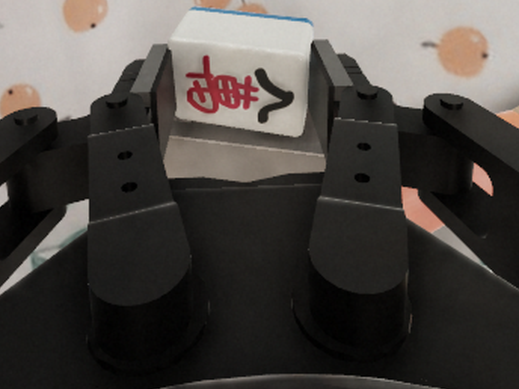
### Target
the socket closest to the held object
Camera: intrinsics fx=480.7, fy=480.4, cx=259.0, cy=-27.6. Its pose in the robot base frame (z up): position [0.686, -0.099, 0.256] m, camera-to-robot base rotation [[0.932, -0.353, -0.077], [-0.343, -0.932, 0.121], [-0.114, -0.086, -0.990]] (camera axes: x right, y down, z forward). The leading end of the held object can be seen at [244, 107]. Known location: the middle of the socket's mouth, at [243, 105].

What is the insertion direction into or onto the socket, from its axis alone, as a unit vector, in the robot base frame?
[-0.37, -0.79, -0.49]

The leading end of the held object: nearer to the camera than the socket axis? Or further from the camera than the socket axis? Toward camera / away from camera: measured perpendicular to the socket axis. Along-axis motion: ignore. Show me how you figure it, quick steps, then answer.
Leading end at [244, 107], socket at [243, 105]
Gap along the axis ≈ 1.3 mm
Pushed straight in, it lands at [244, 110]
Its miss has a component of 5.2 px nearer to the camera
Scale that way ≈ 1.95 px/mm
Offset = 5.2 / 1.95 = 2.7 mm
So: nearer

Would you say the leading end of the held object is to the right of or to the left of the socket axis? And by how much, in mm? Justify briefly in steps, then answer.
Leading end at [244, 107], socket at [243, 105]
Gap along the axis ≈ 1.3 mm
Pushed straight in, it lands at [244, 110]
Its miss has a component of 1.0 px to the right
Scale that way ≈ 2.88 px/mm
Offset = 1.0 / 2.88 = 0.3 mm
So: 0.3 mm right

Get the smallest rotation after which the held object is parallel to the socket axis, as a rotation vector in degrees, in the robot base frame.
[-1, 1, -1]

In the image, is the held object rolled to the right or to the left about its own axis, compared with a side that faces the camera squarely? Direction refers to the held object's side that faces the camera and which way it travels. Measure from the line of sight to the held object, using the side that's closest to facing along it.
left

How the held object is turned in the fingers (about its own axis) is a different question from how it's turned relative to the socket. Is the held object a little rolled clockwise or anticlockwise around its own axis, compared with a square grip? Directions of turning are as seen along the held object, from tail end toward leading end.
clockwise

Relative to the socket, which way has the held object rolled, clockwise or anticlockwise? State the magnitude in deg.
4 degrees clockwise

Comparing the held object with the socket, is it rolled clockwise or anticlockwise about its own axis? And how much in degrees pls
4 degrees clockwise
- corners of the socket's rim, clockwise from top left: [190, 78], [308, 91], [304, 136], [171, 120]
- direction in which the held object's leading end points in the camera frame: [0.00, 0.90, 0.43]
